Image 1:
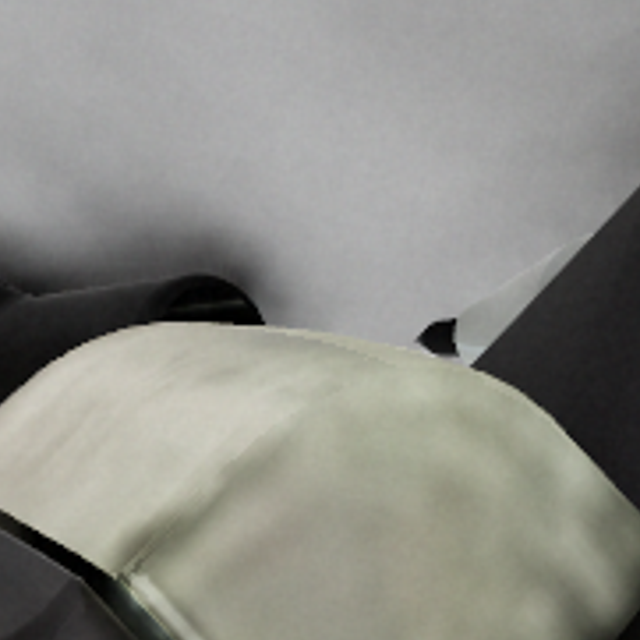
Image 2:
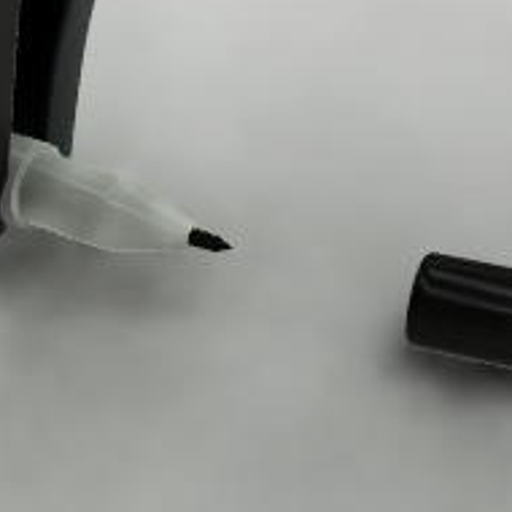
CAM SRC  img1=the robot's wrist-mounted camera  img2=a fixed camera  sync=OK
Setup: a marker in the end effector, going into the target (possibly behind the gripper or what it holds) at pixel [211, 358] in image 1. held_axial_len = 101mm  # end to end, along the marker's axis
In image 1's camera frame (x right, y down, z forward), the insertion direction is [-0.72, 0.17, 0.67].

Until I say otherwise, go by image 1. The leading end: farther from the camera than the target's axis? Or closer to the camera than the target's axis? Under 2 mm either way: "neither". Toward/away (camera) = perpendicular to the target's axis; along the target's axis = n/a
closer
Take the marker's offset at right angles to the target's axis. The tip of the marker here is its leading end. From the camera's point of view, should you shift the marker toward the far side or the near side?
The far side
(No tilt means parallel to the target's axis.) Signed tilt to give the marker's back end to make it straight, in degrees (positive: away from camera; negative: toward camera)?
+8°
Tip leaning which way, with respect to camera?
Away from the camera.
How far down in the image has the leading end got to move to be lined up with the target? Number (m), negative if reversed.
0.000
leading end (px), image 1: (414, 340)
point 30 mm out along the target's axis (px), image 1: (607, 317)
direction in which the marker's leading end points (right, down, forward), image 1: [-0.63, 0.15, 0.76]
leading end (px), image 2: (233, 249)
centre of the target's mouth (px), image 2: (419, 298)
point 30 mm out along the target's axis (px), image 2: (168, 238)
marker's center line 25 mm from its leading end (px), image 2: (43, 189)
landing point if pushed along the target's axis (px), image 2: (414, 290)
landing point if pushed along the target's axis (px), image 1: (166, 365)
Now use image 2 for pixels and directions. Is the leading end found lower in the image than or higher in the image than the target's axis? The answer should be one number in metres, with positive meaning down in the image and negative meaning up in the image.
-0.001
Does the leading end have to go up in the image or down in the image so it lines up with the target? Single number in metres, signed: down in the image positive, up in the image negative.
0.001
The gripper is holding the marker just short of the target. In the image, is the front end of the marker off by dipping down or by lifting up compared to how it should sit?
down
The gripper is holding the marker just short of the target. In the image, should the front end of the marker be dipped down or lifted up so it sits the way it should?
up
